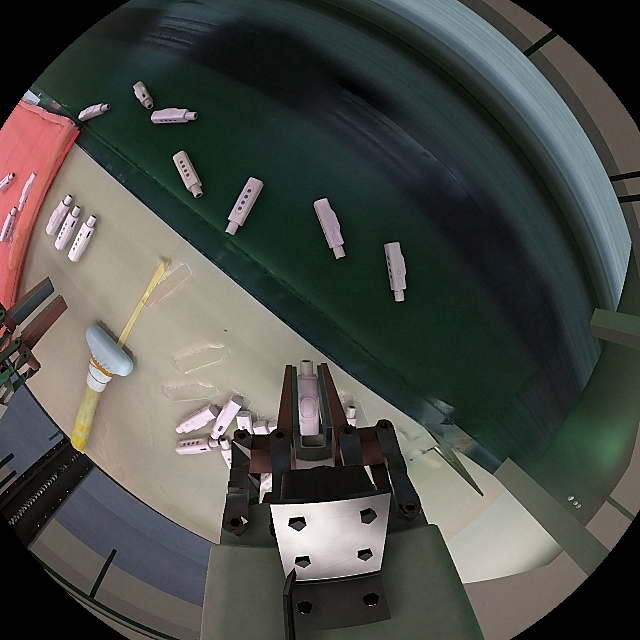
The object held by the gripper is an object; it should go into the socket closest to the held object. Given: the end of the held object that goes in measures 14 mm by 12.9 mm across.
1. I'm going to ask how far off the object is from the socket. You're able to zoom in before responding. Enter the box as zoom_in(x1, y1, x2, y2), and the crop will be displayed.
zoom_in(240, 340, 360, 460)
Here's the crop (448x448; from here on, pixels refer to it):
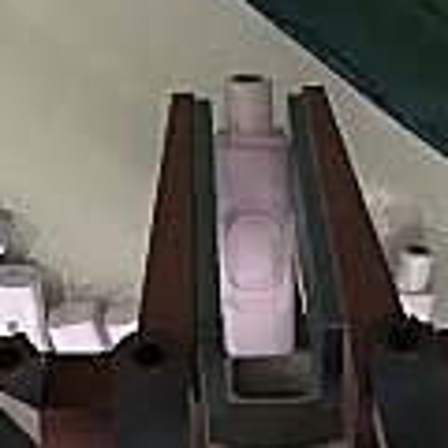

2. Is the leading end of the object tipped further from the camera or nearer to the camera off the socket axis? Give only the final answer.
nearer

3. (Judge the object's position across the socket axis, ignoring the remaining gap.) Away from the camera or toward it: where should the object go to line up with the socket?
Toward it

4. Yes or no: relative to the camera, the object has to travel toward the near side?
Yes
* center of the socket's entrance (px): (272, 375)
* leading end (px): (260, 342)
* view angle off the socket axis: 54°
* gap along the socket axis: 5 mm
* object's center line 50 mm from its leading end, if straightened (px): (253, 116)
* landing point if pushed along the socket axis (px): (261, 360)
